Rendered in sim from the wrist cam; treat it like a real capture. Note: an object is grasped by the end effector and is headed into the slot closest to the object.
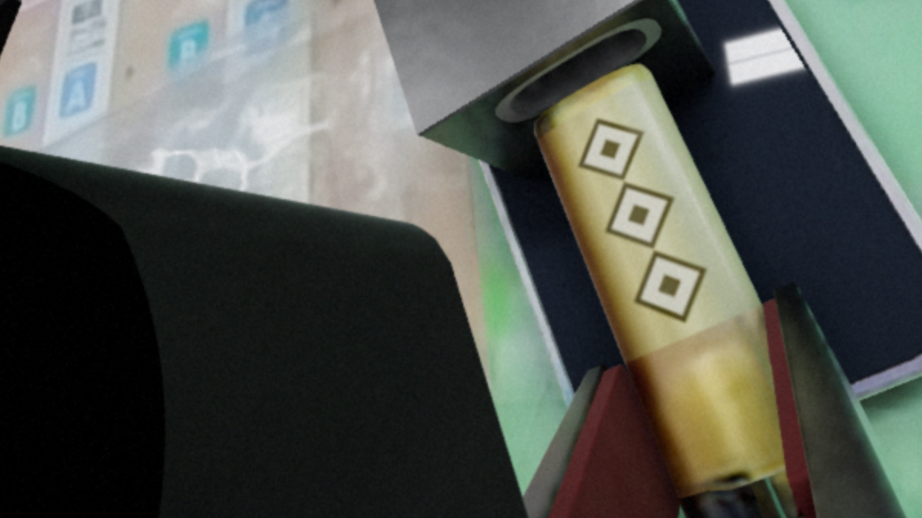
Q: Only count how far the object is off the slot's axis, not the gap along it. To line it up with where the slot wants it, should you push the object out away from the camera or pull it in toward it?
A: Pull in
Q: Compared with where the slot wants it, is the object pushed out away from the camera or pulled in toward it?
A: Pushed out
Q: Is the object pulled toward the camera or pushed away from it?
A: pushed
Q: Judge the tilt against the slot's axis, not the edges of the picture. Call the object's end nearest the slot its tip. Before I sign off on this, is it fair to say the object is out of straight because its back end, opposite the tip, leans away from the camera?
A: Yes
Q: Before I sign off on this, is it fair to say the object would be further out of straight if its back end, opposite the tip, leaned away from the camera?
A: Yes
